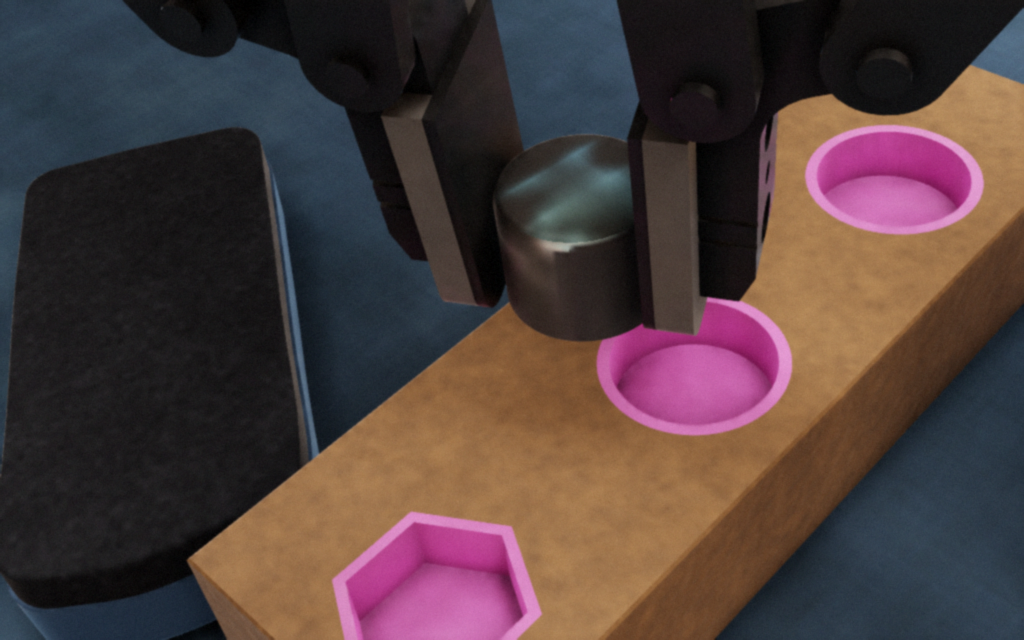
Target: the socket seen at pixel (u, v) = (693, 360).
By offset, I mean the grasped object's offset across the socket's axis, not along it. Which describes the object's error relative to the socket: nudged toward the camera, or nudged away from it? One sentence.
It's nudged toward the camera.

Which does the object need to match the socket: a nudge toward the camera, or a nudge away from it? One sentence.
It needs a nudge away from the camera.

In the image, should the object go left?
No

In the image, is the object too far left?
Yes

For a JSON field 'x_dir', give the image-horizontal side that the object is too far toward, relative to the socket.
left
